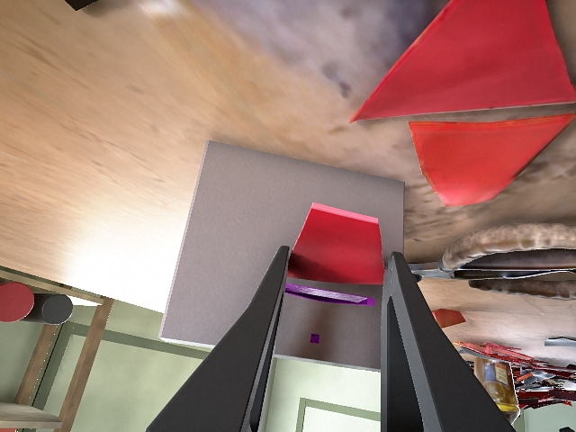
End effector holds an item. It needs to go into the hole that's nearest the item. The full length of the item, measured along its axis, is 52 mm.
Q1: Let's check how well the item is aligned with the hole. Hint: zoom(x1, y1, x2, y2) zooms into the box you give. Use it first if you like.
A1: zoom(190, 110, 480, 400)
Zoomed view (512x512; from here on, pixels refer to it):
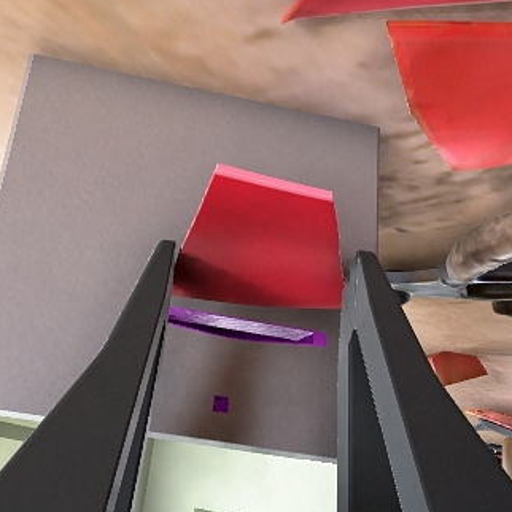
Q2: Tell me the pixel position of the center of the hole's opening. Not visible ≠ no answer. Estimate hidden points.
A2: [228, 327]
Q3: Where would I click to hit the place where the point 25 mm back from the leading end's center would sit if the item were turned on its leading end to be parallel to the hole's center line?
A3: [291, 275]
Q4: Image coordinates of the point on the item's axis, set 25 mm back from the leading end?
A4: [259, 250]
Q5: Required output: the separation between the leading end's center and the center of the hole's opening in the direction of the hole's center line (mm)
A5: 12.4
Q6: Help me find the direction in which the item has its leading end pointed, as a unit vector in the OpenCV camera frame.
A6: [0.05, 0.55, 0.84]
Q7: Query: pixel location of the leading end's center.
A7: [253, 301]
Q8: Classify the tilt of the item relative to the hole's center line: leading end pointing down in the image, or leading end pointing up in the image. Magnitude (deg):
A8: 11.6 degrees down
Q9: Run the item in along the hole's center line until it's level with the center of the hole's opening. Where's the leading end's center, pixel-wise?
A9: [238, 312]
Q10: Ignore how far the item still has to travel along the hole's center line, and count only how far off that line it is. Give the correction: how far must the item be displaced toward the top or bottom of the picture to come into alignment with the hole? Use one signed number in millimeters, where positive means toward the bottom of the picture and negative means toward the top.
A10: +3.6 mm
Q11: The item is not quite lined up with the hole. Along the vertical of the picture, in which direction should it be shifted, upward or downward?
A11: Downward
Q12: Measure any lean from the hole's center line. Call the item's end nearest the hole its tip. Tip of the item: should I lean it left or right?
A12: Left.
